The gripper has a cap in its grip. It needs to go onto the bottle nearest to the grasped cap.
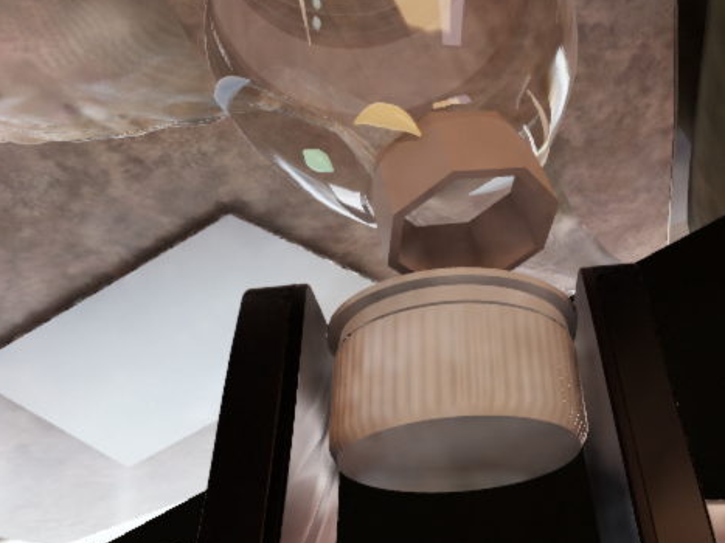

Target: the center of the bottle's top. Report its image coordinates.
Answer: (474, 233)
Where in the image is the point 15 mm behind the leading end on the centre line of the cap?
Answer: (461, 453)
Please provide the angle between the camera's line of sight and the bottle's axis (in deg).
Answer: 50.0°
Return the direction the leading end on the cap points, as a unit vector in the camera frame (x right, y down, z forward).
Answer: [-0.09, -0.81, 0.58]
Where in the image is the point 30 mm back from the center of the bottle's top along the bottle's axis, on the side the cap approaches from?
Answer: (552, 436)
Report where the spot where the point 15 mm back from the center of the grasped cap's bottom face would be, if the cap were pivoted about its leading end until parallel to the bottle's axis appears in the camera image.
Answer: (490, 442)
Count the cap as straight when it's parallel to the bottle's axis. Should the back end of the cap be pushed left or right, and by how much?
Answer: Right, 13.5°
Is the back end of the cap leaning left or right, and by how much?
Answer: Left, 13.5°
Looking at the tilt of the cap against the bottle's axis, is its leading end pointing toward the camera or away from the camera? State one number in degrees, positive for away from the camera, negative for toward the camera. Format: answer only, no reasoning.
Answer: -4.3
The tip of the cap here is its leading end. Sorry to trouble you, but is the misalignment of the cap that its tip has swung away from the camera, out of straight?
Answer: No
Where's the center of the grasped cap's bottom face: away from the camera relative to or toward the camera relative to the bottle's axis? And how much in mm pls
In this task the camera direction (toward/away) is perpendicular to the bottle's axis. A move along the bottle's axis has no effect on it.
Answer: Away, 2 mm
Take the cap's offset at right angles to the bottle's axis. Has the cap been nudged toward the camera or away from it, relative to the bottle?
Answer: Away from it
